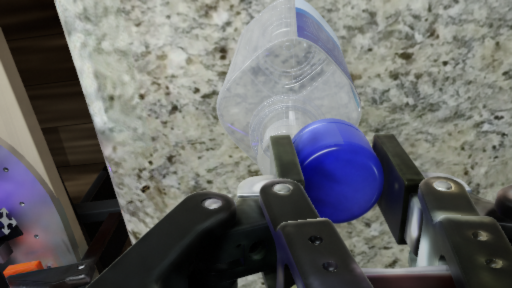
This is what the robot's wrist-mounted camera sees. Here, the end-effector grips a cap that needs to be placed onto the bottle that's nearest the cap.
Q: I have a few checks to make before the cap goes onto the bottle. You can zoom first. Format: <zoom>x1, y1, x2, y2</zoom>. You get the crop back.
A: <zoom>220, 40, 440, 260</zoom>
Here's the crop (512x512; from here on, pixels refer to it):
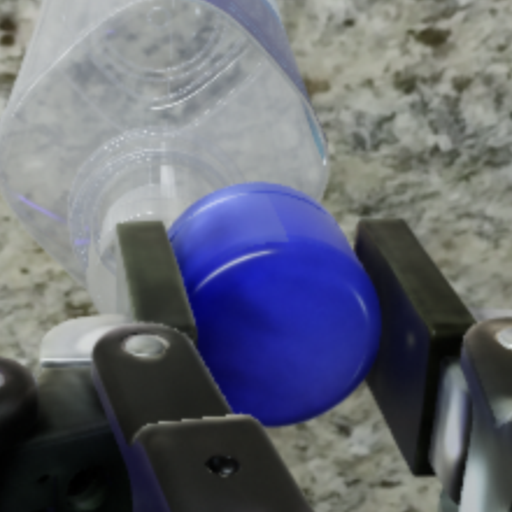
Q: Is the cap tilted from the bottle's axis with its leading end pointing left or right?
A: Left
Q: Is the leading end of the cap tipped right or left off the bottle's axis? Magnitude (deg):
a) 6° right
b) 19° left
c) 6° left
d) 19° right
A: c
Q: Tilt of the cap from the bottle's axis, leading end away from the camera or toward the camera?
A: Away
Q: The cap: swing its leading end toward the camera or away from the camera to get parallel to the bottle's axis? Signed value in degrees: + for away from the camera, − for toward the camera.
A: -3
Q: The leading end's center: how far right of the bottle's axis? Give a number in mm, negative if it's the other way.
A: 14.8
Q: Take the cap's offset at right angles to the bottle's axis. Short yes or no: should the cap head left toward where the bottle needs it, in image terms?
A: Yes
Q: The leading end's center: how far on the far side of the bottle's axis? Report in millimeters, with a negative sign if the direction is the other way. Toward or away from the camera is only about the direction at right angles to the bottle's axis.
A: -7.2
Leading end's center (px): (250, 273)
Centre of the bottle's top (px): (159, 278)
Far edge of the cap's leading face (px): (256, 359)
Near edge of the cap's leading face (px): (244, 181)
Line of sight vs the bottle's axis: 28°
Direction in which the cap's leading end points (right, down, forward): [-0.04, -0.39, 0.92]
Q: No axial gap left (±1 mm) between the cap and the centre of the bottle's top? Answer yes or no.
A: No
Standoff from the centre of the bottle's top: 14.5 mm
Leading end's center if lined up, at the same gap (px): (159, 320)
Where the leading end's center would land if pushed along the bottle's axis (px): (244, 233)
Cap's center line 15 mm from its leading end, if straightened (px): (258, 321)
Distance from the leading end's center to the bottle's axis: 16.5 mm
